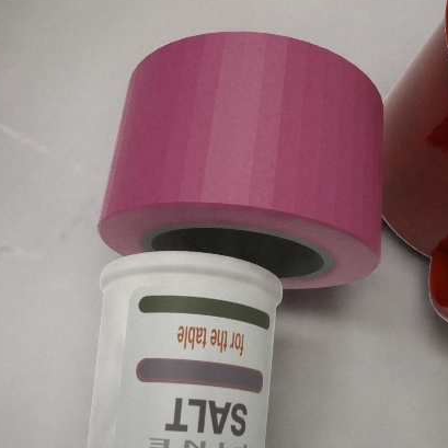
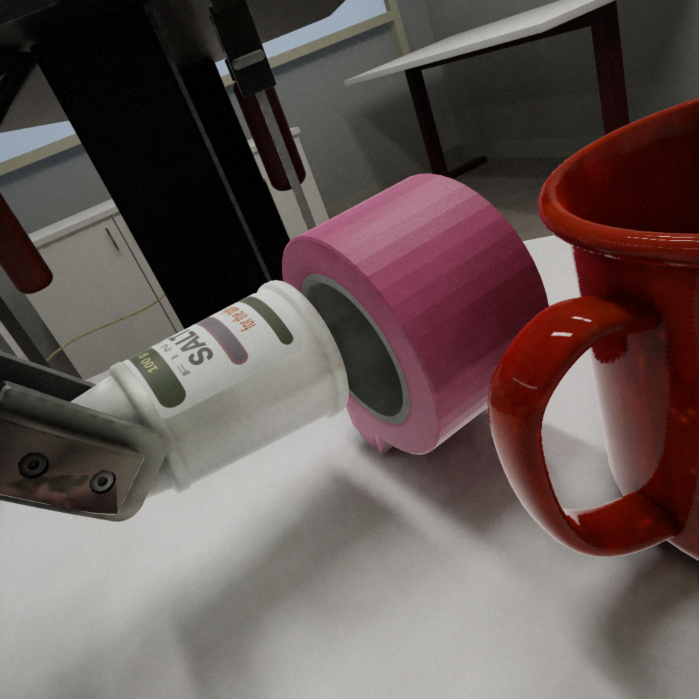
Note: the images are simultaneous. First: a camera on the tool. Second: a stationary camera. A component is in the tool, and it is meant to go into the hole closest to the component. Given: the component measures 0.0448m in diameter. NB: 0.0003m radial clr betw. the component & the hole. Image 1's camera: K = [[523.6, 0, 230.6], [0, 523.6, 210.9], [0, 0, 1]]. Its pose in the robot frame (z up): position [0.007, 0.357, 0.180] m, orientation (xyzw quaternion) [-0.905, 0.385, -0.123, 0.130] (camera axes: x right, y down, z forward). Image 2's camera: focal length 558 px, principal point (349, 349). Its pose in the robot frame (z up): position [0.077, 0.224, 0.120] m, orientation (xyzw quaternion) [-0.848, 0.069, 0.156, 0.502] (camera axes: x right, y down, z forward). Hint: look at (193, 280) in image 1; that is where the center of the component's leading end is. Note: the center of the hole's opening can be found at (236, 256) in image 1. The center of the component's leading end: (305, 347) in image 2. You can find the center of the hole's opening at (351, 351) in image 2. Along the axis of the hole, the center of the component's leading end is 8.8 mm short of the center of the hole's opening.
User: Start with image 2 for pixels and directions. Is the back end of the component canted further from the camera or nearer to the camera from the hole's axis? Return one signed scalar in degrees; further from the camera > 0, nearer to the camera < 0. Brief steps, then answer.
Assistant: If it were straight, the component would be seen about 73° from end-on
It's seen about 69° from end-on
Its back end leans 73 - 69 = 4° nearer to the camera, so its leading end points further from the camera
=> -4
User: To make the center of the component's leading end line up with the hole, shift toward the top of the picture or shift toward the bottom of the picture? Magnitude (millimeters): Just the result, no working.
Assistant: 8.4 mm down
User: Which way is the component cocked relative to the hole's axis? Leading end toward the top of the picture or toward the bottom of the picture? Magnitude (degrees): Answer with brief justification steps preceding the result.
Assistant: Leading end at (305, 347)
30 mm back along its center line: (217, 394)
If it were straight, that would be at (219, 400)
The difference has a component of 5.9 px toward the top of the picture
At about 3.56 px/mm, that's 5.9 / 3.56 = 1.7 mm
Its back end leans asin(1.7 / 30) = 3° that way, so its leading end points toward the bottom of the picture
=> 3° down
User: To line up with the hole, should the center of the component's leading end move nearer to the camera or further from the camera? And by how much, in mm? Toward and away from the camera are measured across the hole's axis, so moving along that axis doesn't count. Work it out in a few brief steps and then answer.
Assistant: Image 2: leading end at (305, 347), hole at (351, 351)
Image 1: leading end at (193, 280), hole at (236, 256)
Let g be the gap along the axis, d the offset away from image 2's camera, and s the offset downward in image 2
s ≈ -8.4 mm
In image 2 it looks 10.9 mm out along the axis: 0.93 g + 0.36 d + 0.01 s = 10.9
In image 1 it looks -10.2 mm across the axis (right is positive): -0.93 d + 0.37 s = -10.2
Solving: g = 8.9 mm, d = 7.6 mm
=> 7.6 mm nearer
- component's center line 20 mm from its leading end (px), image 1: (184, 362)
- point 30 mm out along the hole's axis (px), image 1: (223, 374)
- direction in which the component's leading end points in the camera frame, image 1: [0.07, -0.91, 0.42]
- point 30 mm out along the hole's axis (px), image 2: (266, 406)
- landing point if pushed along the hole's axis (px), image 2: (329, 332)
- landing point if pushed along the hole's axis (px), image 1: (197, 246)
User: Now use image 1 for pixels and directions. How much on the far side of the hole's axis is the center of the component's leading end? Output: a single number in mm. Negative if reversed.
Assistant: -4.6
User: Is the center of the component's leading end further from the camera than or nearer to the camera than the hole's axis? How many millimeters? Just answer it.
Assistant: 4.6 mm nearer
